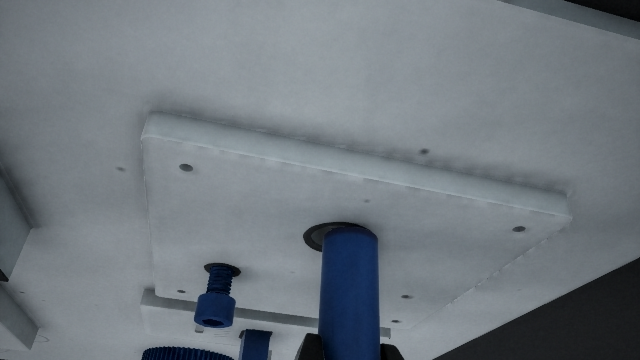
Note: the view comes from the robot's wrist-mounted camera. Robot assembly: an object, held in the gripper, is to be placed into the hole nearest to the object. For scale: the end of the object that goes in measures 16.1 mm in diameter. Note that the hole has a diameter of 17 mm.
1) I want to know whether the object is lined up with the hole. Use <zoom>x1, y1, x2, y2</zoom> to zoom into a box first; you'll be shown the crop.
<zoom>240, 120, 480, 360</zoom>
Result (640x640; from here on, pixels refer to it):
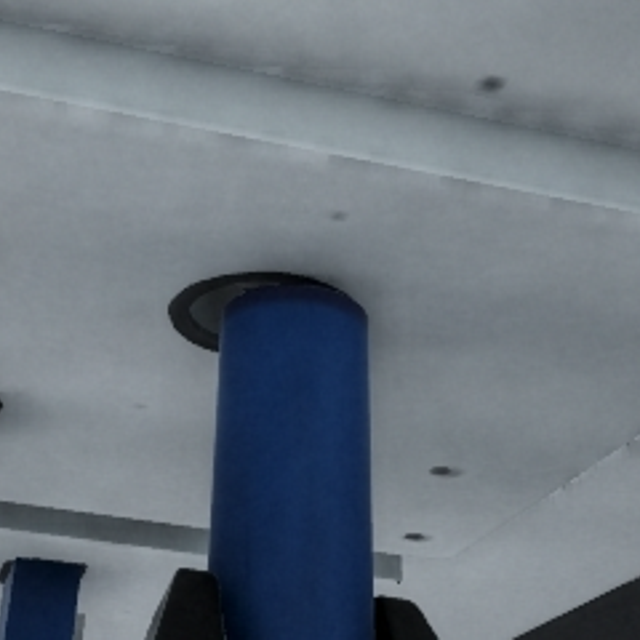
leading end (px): (294, 316)
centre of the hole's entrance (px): (264, 318)
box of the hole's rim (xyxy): [188, 283, 341, 351]
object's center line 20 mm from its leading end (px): (291, 494)
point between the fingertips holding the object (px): (298, 599)
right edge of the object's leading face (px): (368, 318)
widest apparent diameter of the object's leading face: 147 px
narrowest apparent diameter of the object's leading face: 67 px
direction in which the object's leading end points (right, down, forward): [0.05, -0.83, 0.56]
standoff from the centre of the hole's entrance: 1.2 mm
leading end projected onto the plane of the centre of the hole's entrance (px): (294, 306)
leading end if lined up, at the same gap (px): (264, 328)
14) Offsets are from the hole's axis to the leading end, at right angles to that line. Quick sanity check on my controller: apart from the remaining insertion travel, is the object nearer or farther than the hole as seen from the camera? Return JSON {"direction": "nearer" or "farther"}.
{"direction": "nearer"}
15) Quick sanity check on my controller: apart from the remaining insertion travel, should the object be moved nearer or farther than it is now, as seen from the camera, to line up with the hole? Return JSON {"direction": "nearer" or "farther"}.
{"direction": "farther"}
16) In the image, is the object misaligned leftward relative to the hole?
No
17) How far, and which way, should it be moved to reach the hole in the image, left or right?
3.3 mm left
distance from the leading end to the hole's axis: 4.6 mm
